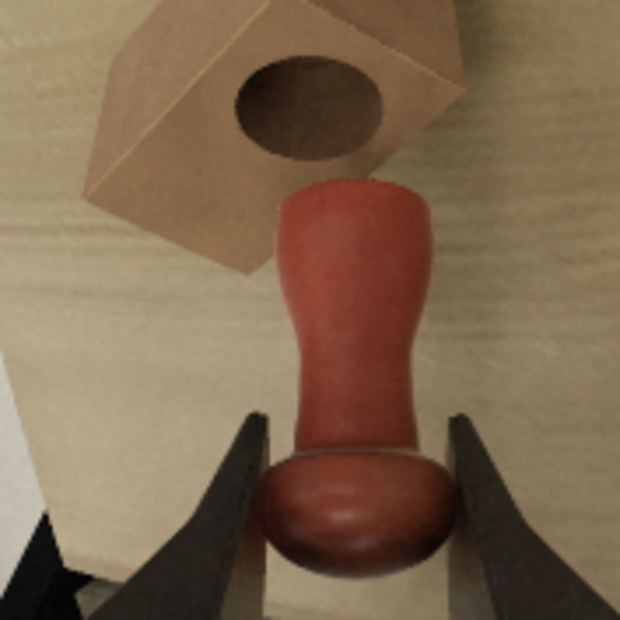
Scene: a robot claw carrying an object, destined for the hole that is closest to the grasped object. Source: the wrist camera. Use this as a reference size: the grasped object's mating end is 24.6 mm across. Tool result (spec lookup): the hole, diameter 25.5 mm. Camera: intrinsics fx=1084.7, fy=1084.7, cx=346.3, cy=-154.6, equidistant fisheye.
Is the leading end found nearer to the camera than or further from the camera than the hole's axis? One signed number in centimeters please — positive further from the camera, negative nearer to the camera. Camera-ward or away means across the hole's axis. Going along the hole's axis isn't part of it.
0.04

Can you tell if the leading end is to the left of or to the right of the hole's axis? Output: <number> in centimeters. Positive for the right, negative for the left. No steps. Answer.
0.72

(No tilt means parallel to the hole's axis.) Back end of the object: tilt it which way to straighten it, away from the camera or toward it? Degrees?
Toward the camera, 14°

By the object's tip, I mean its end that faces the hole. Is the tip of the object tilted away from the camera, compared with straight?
No

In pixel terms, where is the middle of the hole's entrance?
(309, 110)

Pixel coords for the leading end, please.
(354, 211)

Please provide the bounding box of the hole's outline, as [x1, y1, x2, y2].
[235, 56, 383, 160]

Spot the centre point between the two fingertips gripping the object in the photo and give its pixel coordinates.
(364, 447)

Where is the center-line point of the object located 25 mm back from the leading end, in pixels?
(355, 361)

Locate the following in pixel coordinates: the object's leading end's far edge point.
(353, 242)

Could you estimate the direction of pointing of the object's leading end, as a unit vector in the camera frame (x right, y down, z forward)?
[0.00, -0.70, 0.71]

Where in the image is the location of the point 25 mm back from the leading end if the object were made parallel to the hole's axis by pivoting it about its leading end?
(357, 344)

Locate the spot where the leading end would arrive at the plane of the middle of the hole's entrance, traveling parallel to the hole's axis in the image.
(352, 112)
